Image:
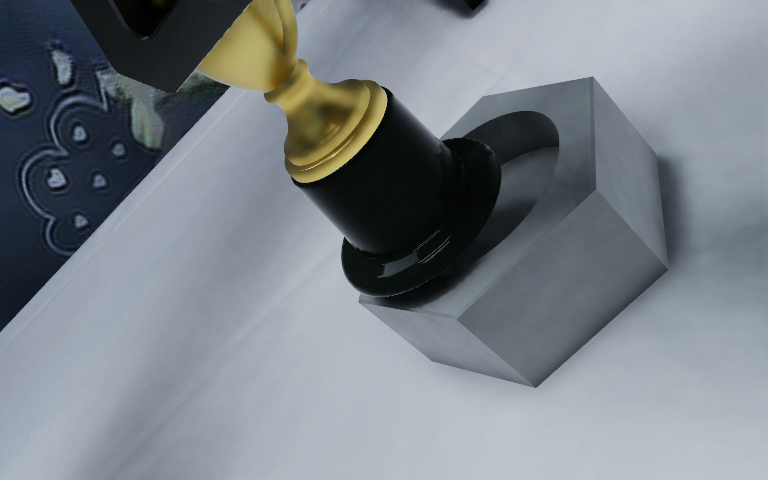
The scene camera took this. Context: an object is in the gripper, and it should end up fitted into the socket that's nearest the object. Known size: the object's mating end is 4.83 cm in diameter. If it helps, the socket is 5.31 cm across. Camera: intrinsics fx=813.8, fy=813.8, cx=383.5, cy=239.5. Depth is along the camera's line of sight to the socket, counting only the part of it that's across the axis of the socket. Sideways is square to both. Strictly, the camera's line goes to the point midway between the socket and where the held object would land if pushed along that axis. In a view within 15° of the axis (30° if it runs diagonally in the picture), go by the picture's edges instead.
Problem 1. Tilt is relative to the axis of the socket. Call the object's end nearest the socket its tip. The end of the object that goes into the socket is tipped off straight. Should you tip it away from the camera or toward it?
toward

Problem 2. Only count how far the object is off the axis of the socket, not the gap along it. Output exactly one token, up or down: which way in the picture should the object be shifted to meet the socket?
up

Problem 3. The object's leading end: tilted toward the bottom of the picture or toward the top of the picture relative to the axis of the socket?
down

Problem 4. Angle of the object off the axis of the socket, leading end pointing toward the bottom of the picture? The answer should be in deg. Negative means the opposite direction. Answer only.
+2

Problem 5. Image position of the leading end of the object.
(419, 216)

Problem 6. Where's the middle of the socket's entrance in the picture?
(470, 191)

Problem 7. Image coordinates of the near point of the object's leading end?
(458, 258)

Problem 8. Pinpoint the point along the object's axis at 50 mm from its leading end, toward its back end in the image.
(282, 77)

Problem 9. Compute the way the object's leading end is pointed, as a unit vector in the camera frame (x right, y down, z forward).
[0.62, 0.59, 0.52]

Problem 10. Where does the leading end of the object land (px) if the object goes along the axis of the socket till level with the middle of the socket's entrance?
(437, 233)

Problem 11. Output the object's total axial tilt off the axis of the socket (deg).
4 degrees
